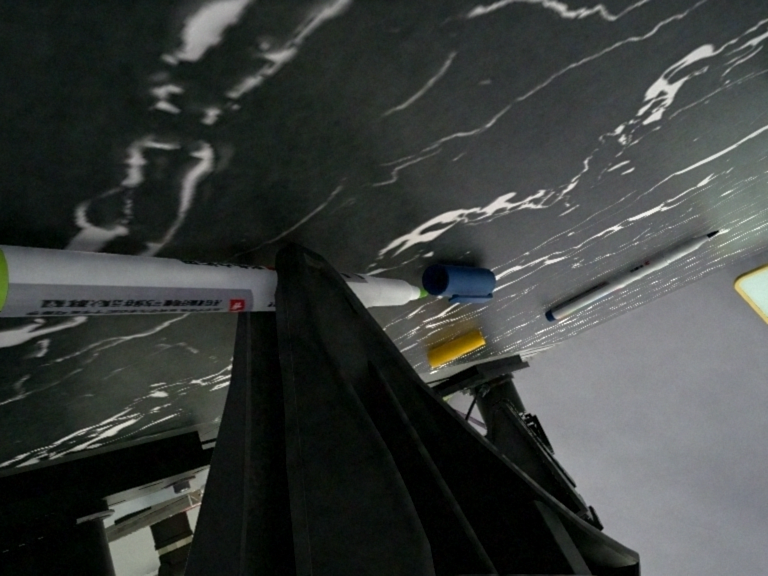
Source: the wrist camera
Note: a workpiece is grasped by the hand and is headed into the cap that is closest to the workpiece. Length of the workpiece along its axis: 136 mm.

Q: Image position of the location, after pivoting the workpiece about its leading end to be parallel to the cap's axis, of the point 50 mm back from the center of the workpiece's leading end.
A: [334, 291]
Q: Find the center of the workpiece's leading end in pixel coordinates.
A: [426, 293]
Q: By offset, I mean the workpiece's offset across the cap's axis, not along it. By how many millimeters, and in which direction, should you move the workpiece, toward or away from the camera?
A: 2 mm toward the camera
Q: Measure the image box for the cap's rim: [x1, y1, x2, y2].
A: [423, 266, 447, 293]
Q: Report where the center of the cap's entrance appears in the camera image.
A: [435, 279]
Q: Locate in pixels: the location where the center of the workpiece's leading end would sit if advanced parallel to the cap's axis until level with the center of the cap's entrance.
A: [429, 293]
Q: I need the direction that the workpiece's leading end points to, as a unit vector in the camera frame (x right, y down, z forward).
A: [0.55, 0.02, 0.83]
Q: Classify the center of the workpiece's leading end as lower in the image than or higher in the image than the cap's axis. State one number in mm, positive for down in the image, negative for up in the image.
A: 5
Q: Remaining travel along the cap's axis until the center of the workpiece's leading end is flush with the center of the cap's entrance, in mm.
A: 2 mm
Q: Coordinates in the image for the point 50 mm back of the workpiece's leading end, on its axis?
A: [334, 290]
